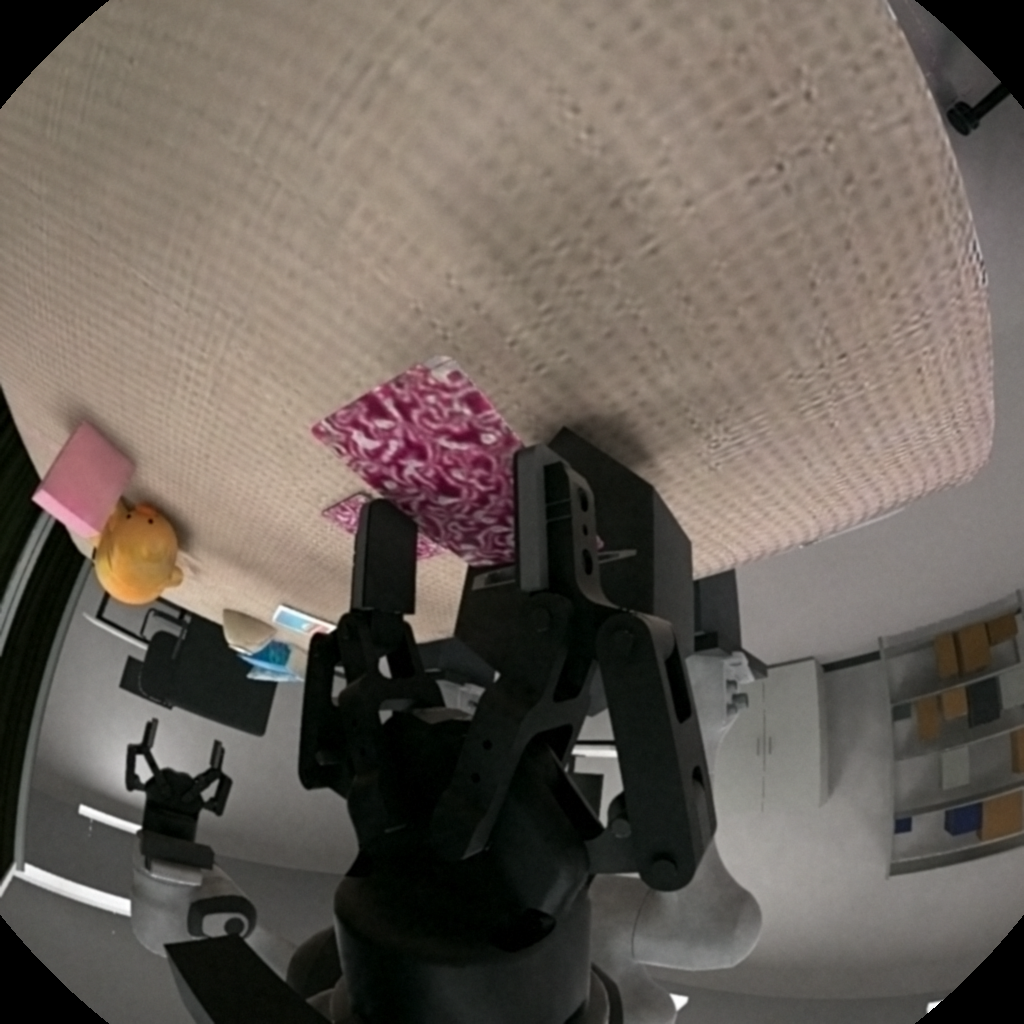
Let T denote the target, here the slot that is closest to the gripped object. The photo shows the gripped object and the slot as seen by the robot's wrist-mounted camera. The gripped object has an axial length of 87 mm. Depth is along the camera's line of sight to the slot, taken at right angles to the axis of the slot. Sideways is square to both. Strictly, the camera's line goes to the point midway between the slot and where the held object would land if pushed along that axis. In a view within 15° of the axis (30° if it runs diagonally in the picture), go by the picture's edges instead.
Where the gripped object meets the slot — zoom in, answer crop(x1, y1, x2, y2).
crop(340, 280, 760, 700)
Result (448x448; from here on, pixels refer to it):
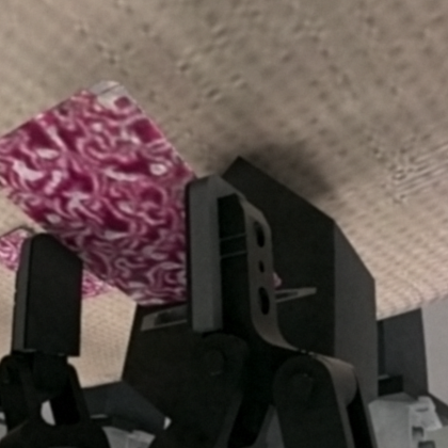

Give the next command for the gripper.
Tilt the gripped object's back end 4.6 degrees down in the image, pivoting on its leading end. Move the gripped object 3.7 mm farther from the camera. Then push it straight in.
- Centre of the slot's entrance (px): x=219, y=305
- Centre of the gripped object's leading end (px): x=207, y=296
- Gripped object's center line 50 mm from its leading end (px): x=117, y=211
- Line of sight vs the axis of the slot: 43.2 degrees
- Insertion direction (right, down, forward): [0.60, 0.49, 0.63]
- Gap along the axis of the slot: 11.8 mm
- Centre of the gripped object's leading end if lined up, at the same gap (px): x=201, y=291
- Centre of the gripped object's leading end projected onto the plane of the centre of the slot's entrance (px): x=225, y=310
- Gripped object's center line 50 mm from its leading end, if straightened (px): x=107, y=221
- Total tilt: 4.7 degrees
